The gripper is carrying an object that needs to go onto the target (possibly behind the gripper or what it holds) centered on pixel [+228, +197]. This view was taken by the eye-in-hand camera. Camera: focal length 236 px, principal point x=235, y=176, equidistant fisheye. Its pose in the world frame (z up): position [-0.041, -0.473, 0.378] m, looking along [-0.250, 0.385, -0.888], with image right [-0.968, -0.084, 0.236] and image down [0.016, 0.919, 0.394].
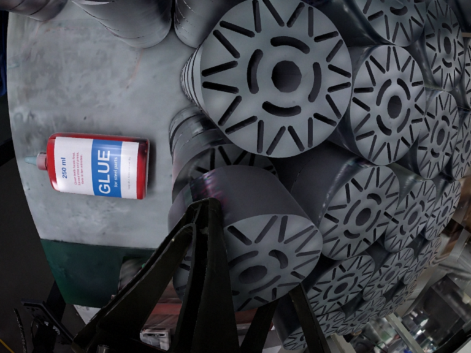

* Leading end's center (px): x=231, y=221
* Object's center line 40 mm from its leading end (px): x=252, y=274
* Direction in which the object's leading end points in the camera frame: [-0.27, -0.49, 0.83]
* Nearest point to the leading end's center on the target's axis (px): x=236, y=215
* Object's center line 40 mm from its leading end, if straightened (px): x=250, y=268
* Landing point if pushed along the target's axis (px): x=223, y=202
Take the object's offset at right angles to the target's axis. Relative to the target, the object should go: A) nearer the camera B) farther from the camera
A
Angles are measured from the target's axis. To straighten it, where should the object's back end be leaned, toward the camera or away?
It should be leaned toward the camera.
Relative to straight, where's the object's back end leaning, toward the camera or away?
It's leaning away from the camera.
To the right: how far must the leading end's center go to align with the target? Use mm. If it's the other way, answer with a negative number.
3.9
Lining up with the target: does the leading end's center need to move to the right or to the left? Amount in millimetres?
Right, 3.9 mm
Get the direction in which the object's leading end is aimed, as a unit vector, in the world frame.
[0.04, -0.11, -0.99]
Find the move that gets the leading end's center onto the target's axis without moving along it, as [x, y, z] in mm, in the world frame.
[-2.6, -3.7, 0.0]
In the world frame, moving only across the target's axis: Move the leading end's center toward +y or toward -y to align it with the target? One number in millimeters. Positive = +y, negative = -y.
-3.7
